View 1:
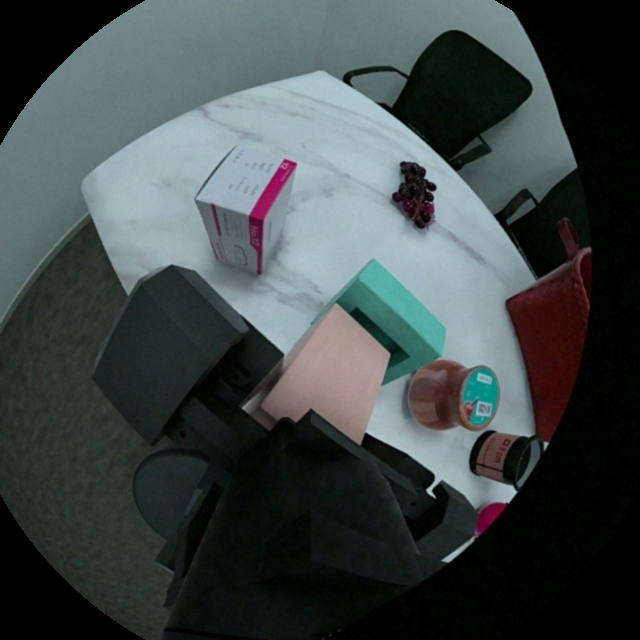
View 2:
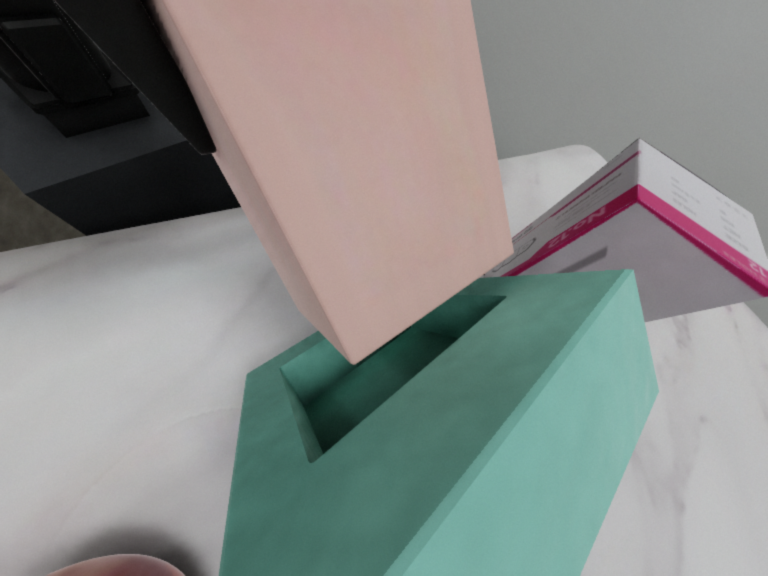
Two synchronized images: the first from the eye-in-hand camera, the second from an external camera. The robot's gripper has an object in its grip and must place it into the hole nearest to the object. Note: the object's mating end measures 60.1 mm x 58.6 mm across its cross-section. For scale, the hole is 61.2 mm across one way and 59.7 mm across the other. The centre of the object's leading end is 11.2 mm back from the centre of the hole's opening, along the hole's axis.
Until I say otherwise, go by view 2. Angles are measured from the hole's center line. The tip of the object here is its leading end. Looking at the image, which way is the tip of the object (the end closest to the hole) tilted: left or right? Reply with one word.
left
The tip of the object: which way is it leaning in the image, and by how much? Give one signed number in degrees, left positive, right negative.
3°
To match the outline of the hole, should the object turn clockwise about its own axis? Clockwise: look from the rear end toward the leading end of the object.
No
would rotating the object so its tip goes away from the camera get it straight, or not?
no
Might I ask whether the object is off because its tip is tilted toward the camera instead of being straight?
No
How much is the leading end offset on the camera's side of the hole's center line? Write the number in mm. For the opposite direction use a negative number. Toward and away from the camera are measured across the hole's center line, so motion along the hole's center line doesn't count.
-9
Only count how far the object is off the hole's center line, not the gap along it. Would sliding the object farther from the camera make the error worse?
Yes
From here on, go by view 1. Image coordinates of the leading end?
(342, 346)
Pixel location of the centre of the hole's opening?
(362, 348)
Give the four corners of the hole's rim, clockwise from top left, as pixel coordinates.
(319, 339), (356, 306), (411, 356), (367, 380)
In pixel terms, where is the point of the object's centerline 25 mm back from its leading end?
(331, 366)
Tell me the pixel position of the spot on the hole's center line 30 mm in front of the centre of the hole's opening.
(349, 373)
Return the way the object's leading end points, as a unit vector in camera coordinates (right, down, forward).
[0.39, -0.52, 0.76]
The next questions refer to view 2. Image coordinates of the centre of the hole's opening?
(374, 337)
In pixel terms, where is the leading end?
(390, 286)
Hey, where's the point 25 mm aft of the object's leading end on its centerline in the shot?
(365, 220)
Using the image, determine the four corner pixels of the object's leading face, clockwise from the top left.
(299, 311), (406, 253), (515, 253), (352, 369)
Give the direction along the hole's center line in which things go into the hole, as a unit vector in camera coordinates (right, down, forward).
[0.41, 0.89, 0.21]
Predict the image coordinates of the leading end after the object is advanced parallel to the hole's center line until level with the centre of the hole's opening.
(403, 313)
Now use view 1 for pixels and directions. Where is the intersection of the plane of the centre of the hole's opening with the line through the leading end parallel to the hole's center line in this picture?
(347, 338)
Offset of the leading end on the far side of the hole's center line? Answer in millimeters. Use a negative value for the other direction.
-1
